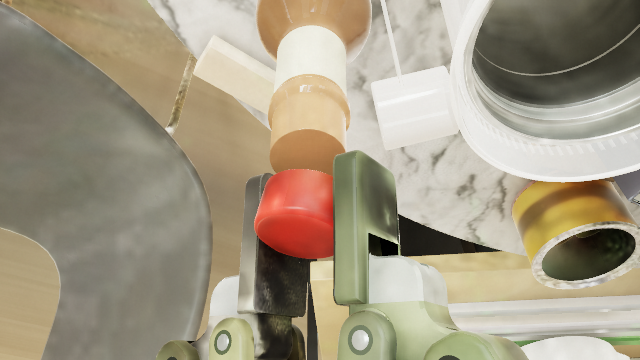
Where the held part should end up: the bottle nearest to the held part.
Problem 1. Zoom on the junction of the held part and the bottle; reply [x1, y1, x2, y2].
[230, 90, 400, 260]
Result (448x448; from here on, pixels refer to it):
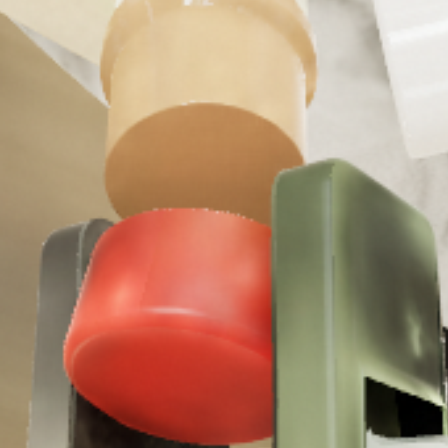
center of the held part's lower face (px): (210, 282)
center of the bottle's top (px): (206, 183)
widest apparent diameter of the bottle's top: 204 px
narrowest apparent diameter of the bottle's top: 150 px
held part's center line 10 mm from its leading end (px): (195, 368)
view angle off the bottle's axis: 42 deg
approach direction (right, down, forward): [-0.01, -0.70, 0.71]
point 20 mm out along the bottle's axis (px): (204, 320)
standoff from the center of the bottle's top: 14.9 mm
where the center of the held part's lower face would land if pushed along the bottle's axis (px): (210, 183)
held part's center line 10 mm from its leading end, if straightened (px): (209, 359)

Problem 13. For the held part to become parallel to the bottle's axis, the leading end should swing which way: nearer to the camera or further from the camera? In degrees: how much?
further, 10 deg

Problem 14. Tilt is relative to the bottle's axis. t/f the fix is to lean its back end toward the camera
true

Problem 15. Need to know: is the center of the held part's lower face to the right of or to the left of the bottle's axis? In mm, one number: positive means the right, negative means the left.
0.5

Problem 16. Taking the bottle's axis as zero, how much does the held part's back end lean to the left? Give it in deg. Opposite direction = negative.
8
